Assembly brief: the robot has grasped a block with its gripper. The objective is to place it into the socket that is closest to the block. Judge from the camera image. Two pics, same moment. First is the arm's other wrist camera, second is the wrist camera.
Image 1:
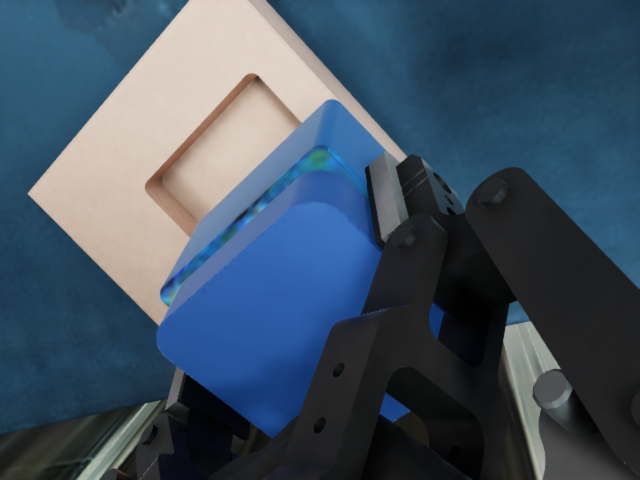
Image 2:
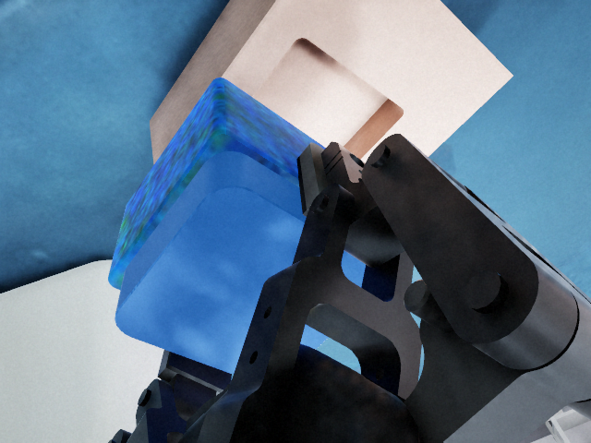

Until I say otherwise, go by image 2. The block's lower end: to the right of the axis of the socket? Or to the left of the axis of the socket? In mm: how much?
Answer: Left, 33.2 mm
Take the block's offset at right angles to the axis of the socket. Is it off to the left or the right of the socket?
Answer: left
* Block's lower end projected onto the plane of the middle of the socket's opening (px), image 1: (342, 210)
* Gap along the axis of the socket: 28.5 mm
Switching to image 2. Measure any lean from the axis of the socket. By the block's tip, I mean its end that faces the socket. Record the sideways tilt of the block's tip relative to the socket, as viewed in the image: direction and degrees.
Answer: Right, 4°
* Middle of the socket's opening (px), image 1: (253, 194)
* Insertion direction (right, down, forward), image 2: [-0.26, -0.70, 0.66]
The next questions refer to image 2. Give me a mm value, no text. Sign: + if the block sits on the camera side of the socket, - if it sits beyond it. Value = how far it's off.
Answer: 10.1
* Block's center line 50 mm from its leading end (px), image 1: (318, 322)
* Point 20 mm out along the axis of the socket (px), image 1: (237, 206)
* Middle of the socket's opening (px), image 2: (308, 134)
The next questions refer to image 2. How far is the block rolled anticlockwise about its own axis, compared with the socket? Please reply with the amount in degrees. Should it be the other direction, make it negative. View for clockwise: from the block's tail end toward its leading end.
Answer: -1
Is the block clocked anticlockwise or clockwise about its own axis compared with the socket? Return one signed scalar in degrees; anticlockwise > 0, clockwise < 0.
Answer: -1
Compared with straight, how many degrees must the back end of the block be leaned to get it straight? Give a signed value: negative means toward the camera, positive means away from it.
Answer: +12°
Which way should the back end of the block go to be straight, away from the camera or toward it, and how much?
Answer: Away from the camera, 12 degrees.
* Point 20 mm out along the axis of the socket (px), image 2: (321, 163)
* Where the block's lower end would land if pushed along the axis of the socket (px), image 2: (229, 144)
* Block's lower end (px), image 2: (241, 189)
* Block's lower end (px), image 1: (330, 231)
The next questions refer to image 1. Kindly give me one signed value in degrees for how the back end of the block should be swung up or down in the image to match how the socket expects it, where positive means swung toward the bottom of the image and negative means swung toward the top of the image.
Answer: -11°
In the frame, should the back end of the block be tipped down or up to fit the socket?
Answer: up
